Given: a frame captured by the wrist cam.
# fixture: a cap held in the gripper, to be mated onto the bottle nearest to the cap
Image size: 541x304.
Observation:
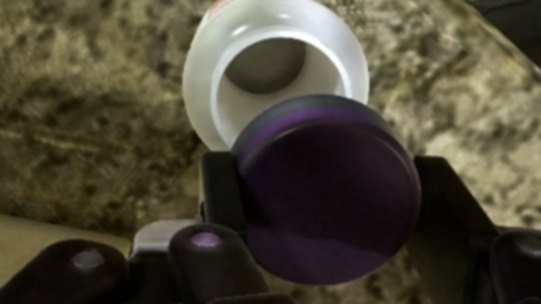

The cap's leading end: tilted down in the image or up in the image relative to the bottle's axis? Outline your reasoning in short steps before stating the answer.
Leading end at (314, 176)
10 mm back along its center line: (322, 199)
If it were straight, that would be at (319, 189)
The difference has a component of 9.9 px down in the image
At about 4.67 px/mm, that's 9.9 / 4.67 = 2.1 mm
Its back end leans asin(2.1 / 10) = 12° that way, so its leading end points up in the image
Final answer: up
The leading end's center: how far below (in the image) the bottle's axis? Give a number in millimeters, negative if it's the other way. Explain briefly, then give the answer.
Leading end at (314, 176), bottle at (280, 100)
Gap along the axis ≈ 18.7 mm
Pushed straight on, it lands at (305, 155)
Its miss has a component of 53.9 px down in the image
Scale that way ≈ 4.04 px/mm
Offset = 53.9 / 4.04 = 13.3 mm
Final answer: 13.3
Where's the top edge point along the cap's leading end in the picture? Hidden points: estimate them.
(320, 92)
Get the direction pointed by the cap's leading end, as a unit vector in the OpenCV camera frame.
[0.00, -0.34, 0.94]
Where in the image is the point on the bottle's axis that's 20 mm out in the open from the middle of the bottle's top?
(287, 117)
